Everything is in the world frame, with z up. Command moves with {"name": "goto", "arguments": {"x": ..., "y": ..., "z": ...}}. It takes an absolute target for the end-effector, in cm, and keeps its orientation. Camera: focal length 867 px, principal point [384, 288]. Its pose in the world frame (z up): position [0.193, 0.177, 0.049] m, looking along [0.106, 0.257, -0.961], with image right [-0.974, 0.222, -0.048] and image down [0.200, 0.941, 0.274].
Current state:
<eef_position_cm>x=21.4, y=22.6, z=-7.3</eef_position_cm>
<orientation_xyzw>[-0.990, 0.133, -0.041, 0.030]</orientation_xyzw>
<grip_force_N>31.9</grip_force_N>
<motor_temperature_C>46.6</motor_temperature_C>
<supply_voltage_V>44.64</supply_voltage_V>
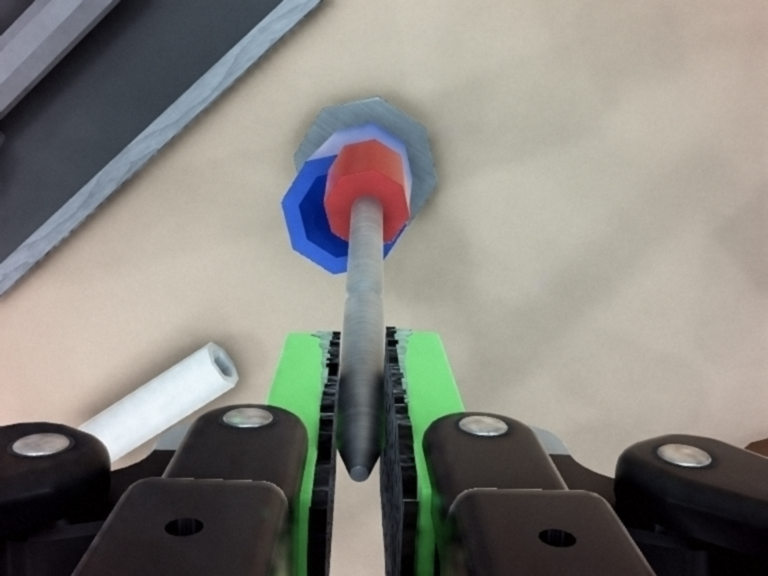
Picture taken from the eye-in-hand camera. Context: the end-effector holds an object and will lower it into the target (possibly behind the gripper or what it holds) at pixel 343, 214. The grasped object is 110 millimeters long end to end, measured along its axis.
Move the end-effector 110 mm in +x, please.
{"name": "goto", "arguments": {"x": 32.4, "y": 22.6, "z": -7.3}}

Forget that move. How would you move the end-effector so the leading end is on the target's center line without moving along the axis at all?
{"name": "goto", "arguments": {"x": 22.3, "y": 23.5, "z": -7.3}}
